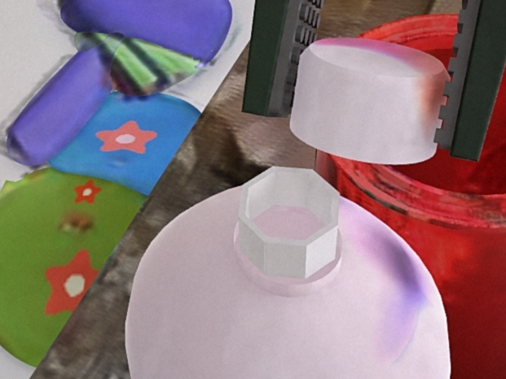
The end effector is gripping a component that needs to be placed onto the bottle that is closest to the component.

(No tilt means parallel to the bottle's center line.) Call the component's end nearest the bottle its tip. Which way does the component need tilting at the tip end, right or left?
Right
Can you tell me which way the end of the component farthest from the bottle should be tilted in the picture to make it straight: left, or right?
Left
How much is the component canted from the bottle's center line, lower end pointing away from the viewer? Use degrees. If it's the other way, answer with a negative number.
-27.0
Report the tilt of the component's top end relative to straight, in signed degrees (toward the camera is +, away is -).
-27.0°
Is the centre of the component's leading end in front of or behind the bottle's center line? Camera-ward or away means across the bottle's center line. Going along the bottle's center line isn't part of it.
In front
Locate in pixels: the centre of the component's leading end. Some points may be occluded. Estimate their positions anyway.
[361, 135]
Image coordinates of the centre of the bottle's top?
[288, 204]
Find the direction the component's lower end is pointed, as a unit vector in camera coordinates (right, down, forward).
[-0.07, 0.94, 0.34]
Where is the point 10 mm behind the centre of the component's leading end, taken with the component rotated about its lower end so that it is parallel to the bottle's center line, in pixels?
[365, 98]
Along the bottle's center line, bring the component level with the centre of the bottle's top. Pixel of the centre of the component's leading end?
[352, 220]
